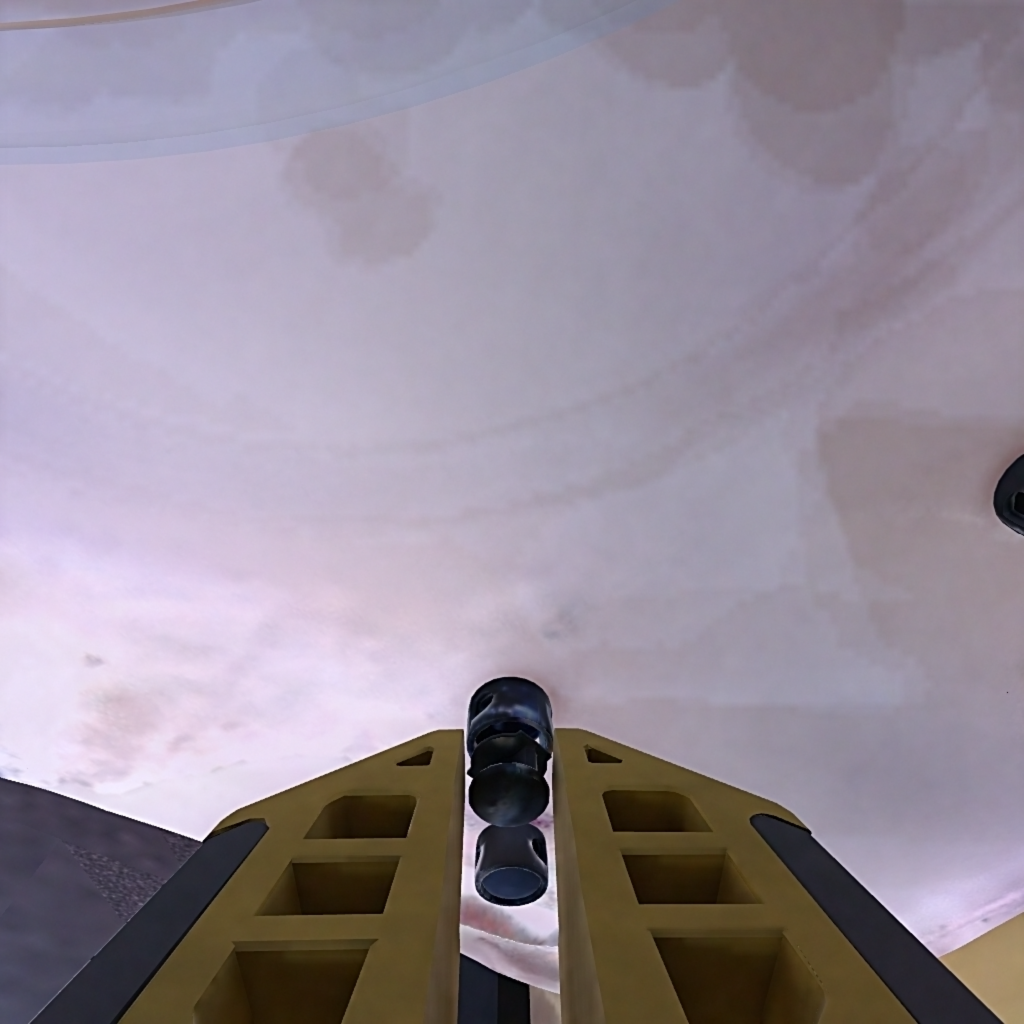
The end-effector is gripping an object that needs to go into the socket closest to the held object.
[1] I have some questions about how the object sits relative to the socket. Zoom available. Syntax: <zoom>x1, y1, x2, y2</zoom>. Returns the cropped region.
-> <zoom>410, 670, 600, 860</zoom>
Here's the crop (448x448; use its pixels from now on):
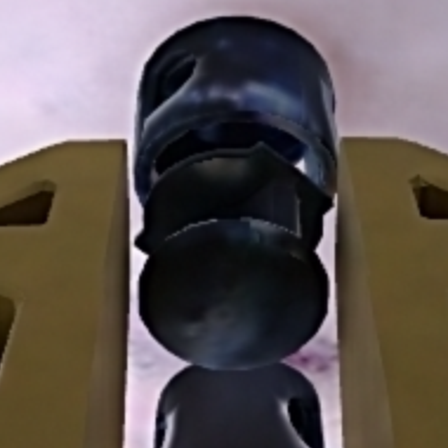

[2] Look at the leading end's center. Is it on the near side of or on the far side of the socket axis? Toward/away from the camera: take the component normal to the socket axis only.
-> near side

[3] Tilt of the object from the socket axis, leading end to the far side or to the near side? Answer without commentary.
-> far side

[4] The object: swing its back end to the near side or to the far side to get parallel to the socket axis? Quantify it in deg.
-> far side, 3°

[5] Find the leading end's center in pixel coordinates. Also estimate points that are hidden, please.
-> (233, 214)

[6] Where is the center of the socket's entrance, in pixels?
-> (236, 185)

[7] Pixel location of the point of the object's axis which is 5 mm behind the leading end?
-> (233, 273)

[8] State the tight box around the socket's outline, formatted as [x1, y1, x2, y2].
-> [150, 123, 322, 243]

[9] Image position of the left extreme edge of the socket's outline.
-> (150, 186)

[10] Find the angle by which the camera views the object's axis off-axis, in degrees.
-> 48°

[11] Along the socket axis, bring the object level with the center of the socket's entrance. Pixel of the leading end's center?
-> (232, 157)
